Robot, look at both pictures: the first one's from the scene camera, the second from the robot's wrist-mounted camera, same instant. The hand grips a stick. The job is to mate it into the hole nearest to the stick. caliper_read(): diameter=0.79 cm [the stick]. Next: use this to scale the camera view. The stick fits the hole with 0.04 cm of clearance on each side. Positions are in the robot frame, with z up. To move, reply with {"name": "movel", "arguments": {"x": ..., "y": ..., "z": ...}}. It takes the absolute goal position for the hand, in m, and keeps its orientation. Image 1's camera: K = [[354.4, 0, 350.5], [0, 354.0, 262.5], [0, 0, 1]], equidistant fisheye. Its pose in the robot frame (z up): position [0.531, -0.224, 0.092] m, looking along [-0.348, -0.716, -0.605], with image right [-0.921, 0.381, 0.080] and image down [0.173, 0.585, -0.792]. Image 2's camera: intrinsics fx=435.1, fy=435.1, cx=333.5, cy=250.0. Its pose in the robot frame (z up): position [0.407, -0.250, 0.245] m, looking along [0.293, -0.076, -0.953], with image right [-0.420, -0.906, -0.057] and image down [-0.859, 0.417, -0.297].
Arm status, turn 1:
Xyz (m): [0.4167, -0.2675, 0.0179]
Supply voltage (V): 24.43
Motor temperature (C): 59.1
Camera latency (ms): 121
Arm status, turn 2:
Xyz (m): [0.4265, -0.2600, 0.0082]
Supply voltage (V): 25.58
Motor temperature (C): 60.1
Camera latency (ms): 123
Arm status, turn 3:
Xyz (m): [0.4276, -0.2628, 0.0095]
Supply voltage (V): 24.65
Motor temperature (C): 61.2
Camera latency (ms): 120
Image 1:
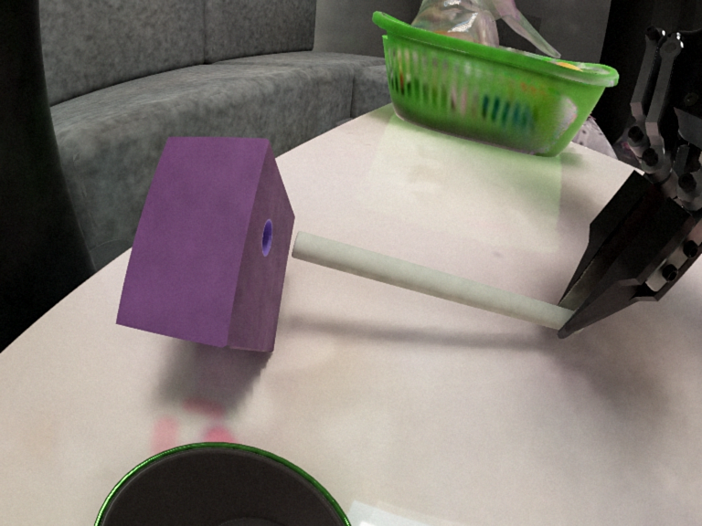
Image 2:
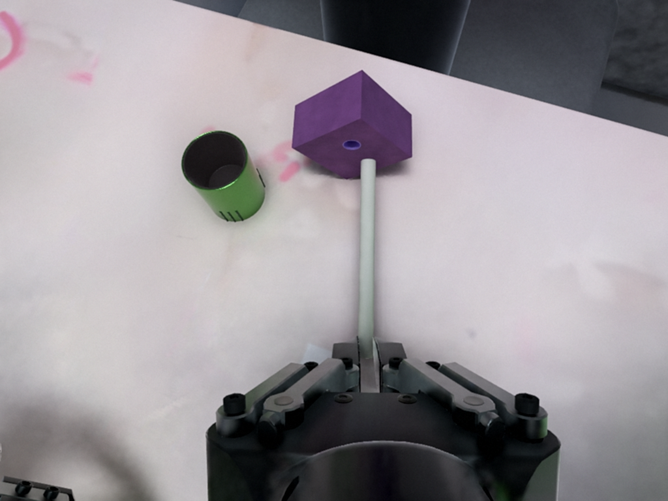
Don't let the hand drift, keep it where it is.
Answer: {"name": "movel", "arguments": {"x": 0.4276, "y": -0.2628, "z": 0.0095}}
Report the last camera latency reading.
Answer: 120 ms
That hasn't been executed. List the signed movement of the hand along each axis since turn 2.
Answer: [0.0011, -0.0028, 0.0013]
